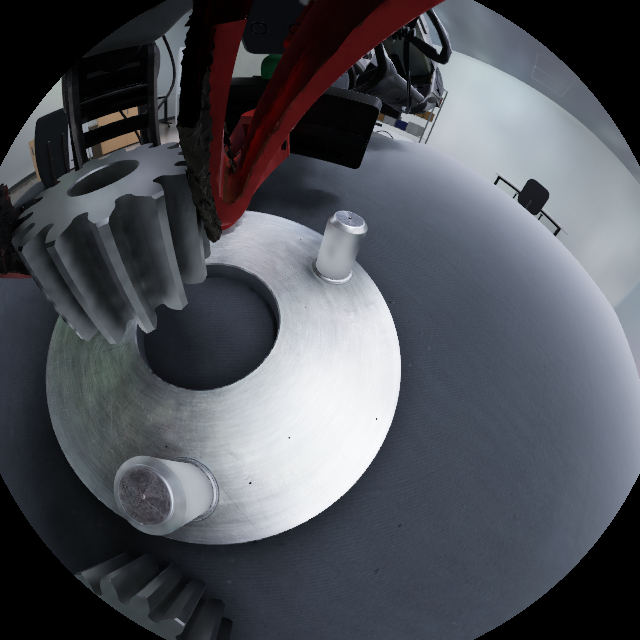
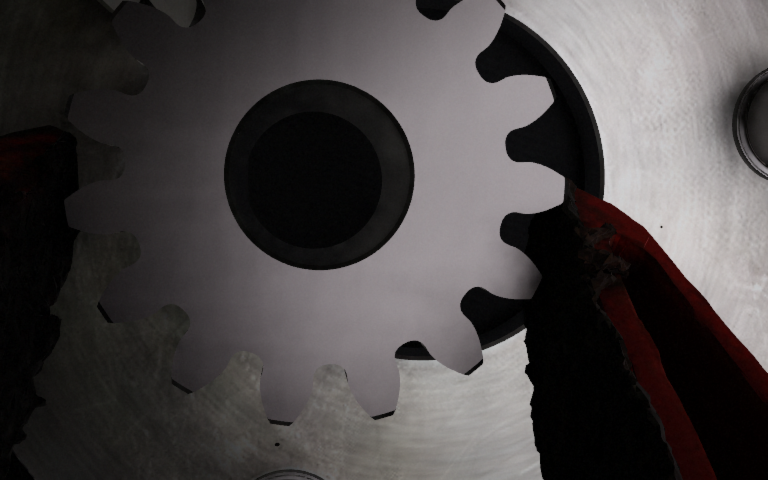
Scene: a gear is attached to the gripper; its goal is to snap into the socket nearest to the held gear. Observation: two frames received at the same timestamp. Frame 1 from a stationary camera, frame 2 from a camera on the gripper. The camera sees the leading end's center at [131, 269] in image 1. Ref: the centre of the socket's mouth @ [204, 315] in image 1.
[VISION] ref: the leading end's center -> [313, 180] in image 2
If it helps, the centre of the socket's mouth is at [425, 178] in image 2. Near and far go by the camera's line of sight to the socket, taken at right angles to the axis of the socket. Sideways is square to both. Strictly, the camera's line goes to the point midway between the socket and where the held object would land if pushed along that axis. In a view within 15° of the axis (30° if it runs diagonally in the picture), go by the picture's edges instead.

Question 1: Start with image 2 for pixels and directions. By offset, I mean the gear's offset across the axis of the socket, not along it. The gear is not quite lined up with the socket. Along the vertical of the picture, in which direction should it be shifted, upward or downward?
Upward

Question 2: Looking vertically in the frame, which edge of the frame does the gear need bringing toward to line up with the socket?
The top edge
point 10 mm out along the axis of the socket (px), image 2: [435, 177]
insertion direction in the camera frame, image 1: [-0.21, 0.57, 0.79]
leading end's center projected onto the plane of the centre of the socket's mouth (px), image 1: [160, 329]
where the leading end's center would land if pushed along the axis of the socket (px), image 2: [312, 183]
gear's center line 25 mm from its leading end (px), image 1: [102, 176]

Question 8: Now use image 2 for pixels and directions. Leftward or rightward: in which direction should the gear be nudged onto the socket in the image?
Rightward

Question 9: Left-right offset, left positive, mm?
16 mm
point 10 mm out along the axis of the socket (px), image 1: [199, 296]

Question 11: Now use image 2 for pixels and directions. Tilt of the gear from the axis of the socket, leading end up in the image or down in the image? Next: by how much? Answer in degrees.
down, 0.2 degrees

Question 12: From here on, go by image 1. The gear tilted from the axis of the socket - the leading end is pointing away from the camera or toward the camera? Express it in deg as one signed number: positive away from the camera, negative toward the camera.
0.0
